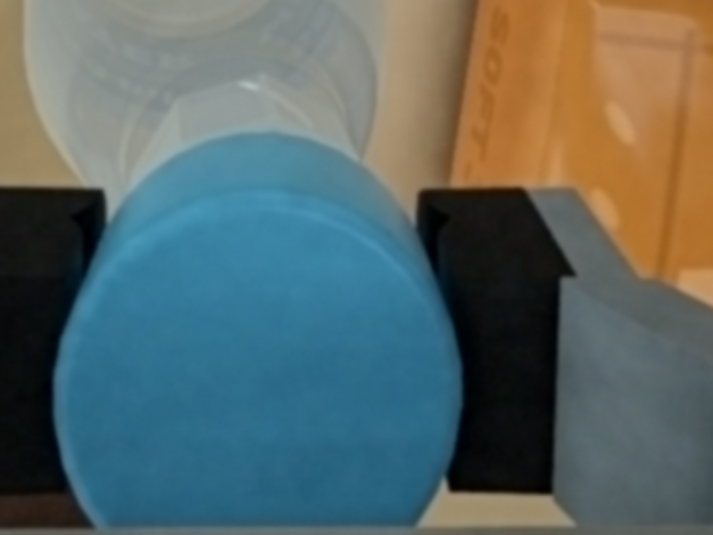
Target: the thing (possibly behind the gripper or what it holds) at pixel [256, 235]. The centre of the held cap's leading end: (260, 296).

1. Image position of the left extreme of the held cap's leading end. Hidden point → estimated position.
(92, 334)
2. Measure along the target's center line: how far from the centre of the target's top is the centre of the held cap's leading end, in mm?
9 mm
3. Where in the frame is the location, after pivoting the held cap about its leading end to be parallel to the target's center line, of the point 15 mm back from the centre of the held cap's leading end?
(285, 422)
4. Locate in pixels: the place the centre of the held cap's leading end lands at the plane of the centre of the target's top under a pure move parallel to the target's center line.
(248, 239)
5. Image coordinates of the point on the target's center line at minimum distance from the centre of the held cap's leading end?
(268, 292)
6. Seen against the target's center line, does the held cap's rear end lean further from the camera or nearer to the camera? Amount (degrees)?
nearer, 7°
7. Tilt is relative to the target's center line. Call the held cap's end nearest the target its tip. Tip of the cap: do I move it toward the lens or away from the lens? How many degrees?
Toward the lens, 7°
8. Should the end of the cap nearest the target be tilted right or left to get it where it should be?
left
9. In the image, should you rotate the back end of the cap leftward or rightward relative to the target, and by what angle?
Rightward, 6°
